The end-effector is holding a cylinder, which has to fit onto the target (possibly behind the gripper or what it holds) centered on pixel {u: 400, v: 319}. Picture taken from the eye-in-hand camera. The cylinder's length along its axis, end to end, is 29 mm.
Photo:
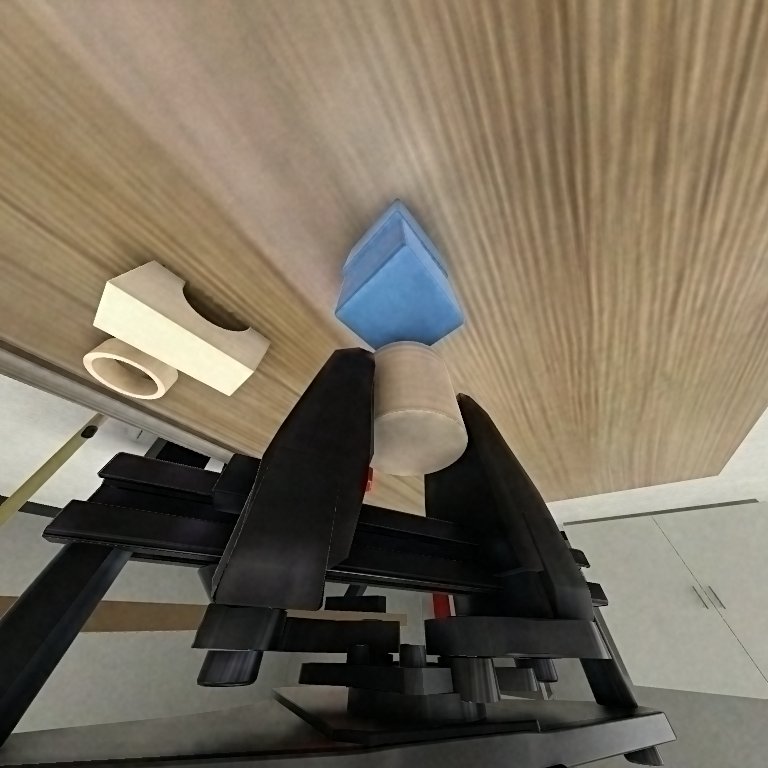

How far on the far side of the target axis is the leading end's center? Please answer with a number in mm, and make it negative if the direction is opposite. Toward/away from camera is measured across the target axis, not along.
19.7
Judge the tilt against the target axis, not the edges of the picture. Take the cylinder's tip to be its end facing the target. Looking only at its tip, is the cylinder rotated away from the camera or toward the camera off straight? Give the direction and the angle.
Away from the camera, 5°
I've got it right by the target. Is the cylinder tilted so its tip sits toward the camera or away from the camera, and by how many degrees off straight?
Tip away from the camera, 5°
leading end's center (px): (404, 376)
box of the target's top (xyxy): [331, 242, 468, 370]
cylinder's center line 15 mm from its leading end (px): (406, 407)
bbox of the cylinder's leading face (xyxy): [362, 339, 446, 404]
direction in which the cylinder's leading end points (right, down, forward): [0.01, -0.66, 0.76]
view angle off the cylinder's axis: 39°
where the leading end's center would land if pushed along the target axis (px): (403, 368)
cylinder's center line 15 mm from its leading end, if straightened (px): (406, 410)
